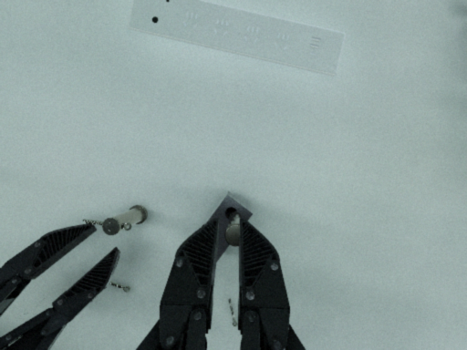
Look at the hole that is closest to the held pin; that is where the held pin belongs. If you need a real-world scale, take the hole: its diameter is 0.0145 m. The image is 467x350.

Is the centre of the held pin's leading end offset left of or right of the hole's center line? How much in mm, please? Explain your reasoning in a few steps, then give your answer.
Leading end at (235, 217), hole at (231, 213)
Gap along the axis ≈ 14.1 mm
Pushed straight in, it lands at (235, 215)
Its miss has a component of 4.2 px right
Scale that way ≈ 0.86 px/mm
Offset = 4.2 / 0.86 = 4.9 mm
Answer: right, 4.9 mm
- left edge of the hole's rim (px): (224, 213)
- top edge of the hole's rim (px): (231, 207)
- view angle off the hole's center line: 12 degrees
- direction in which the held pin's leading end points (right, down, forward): [0.00, -0.01, 1.00]
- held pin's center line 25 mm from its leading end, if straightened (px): (235, 223)
